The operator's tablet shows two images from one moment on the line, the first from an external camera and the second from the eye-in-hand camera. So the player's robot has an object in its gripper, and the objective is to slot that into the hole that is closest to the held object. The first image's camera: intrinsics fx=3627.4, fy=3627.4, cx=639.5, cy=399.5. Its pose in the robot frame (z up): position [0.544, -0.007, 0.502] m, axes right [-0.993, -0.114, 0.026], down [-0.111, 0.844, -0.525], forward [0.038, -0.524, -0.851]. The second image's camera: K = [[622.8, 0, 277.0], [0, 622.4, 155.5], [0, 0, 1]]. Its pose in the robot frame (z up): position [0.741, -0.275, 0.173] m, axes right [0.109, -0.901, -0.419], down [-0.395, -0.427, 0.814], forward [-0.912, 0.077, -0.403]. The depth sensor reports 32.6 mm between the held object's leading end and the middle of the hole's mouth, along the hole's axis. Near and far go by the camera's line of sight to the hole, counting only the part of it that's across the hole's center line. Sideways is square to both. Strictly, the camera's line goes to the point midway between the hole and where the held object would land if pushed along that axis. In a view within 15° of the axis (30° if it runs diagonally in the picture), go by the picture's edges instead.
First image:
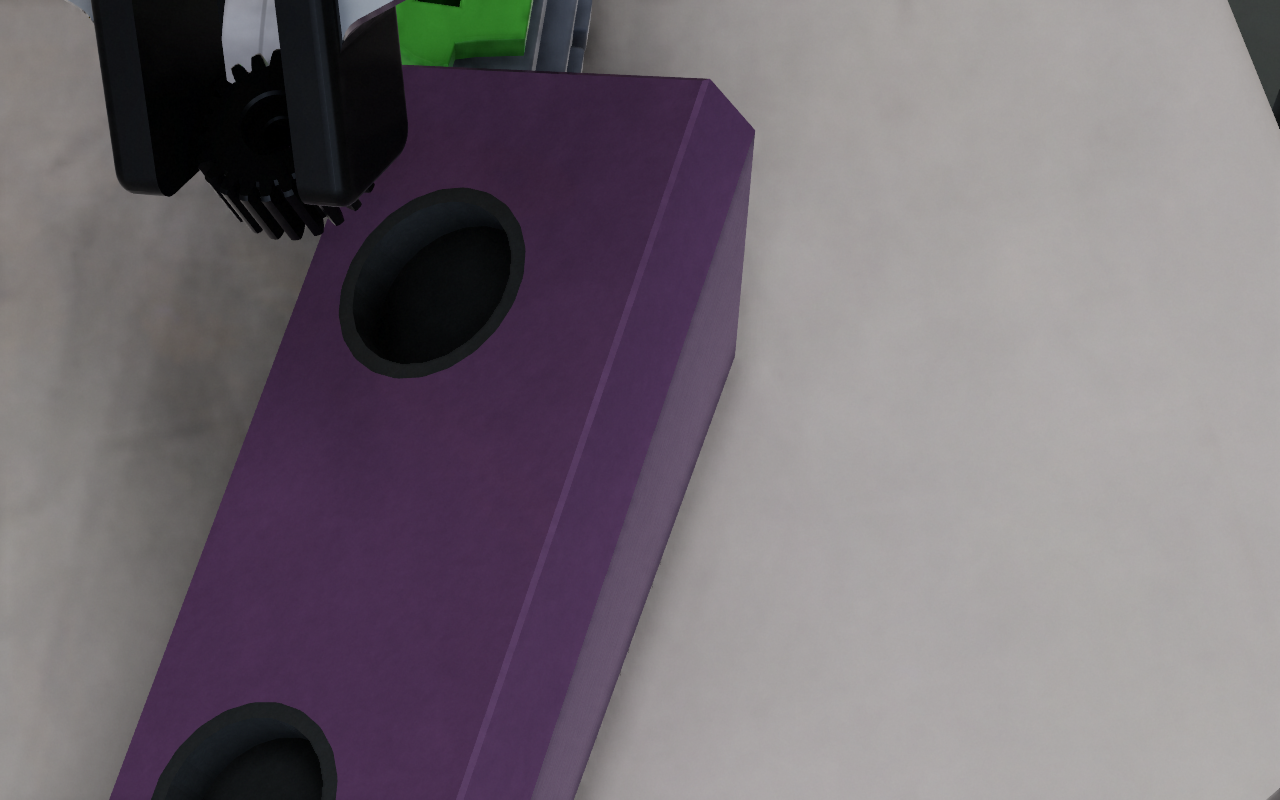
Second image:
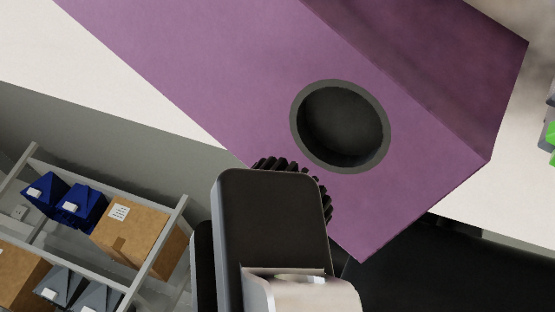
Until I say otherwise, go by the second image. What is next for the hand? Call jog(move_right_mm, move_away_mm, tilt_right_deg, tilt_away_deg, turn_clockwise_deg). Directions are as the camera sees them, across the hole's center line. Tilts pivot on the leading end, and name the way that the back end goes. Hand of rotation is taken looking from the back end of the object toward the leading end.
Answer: jog(0.2, -0.1, 1, -13, 0)
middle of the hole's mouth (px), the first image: (431, 282)
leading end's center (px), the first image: (303, 166)
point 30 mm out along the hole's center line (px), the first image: (314, 174)
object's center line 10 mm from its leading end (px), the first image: (276, 129)
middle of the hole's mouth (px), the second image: (338, 128)
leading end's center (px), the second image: (291, 192)
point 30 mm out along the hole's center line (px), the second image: (297, 186)
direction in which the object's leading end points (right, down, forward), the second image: [0.50, -0.61, 0.62]
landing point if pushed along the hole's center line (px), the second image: (337, 128)
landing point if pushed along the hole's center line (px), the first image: (431, 283)
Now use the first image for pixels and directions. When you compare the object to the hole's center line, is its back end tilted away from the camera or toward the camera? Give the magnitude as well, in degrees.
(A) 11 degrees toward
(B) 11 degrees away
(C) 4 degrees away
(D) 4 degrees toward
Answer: A
